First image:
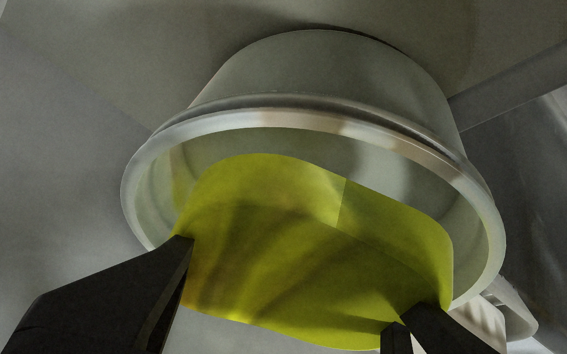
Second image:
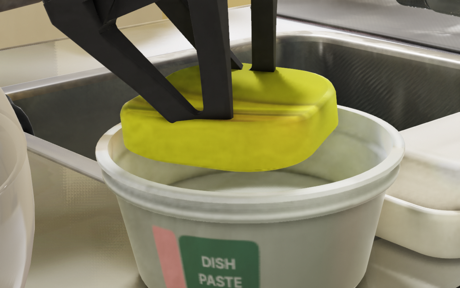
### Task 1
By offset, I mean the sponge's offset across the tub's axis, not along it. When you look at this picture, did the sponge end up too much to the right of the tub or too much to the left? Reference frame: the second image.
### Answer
left
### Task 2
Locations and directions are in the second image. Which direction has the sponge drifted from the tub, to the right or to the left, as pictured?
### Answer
It has drifted to the left.
